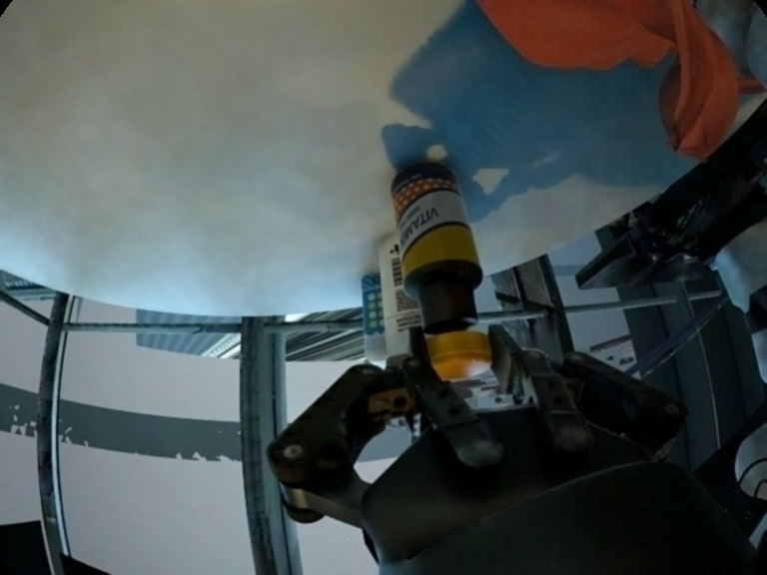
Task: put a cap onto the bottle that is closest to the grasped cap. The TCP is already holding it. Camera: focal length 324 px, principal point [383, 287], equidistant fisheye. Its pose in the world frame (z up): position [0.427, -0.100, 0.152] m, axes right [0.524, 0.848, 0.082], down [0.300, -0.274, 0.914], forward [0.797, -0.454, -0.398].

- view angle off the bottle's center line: 75.1 deg
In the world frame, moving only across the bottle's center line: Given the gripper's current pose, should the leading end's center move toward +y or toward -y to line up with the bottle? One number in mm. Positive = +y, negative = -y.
0.2
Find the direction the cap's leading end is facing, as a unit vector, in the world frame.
[0.12, -0.02, -0.99]
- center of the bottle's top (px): [450, 327]
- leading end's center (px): [453, 344]
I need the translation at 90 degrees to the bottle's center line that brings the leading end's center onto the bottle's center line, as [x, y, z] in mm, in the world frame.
[-0.4, 0.2, 0.0]
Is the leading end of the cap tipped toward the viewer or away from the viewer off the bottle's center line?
away
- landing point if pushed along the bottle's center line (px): [450, 327]
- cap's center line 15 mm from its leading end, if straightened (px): [457, 371]
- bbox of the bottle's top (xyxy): [422, 317, 478, 335]
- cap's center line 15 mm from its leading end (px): [456, 371]
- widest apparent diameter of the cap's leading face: 73 px
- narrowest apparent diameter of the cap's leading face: 24 px
